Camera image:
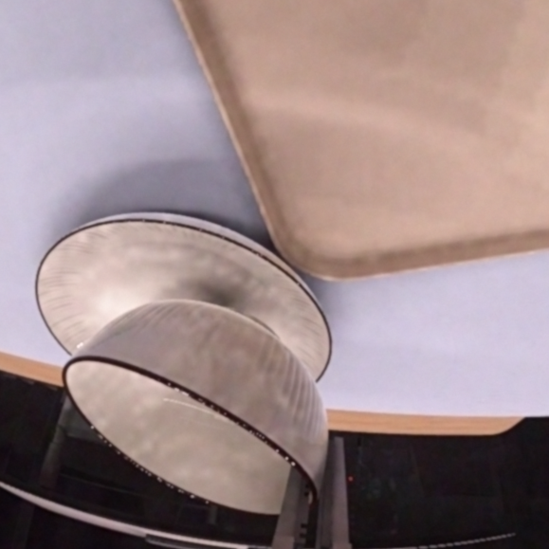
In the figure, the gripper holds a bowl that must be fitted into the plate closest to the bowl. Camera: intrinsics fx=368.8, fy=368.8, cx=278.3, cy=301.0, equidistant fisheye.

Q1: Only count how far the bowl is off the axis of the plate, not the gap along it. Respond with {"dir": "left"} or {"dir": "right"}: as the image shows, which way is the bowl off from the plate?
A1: {"dir": "right"}
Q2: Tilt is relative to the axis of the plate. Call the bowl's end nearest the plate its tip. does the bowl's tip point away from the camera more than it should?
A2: yes
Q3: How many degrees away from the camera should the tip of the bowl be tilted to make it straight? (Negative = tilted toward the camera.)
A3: -2.1°
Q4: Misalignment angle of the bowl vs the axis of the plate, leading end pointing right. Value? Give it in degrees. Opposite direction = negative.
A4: 16.1
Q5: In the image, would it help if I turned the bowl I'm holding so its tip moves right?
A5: No
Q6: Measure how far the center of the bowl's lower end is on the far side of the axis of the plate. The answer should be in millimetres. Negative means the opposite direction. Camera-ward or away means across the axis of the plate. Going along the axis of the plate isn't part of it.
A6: -30.2
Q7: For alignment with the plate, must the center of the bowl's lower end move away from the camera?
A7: yes
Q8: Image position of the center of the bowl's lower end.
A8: (238, 347)
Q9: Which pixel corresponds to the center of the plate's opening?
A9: (174, 347)
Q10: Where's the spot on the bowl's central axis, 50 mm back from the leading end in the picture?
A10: (193, 428)
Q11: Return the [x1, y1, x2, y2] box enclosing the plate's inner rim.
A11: [37, 223, 329, 412]
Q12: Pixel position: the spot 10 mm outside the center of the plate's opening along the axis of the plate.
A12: (170, 361)
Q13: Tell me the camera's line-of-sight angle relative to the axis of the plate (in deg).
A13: 58.3 degrees
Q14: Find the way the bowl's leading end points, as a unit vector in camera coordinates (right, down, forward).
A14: [0.32, -0.63, 0.71]
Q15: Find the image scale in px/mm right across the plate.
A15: 1.7
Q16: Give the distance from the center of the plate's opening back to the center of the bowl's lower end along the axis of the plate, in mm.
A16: 10.1 mm
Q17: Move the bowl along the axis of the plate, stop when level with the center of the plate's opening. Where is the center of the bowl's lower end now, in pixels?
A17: (240, 331)
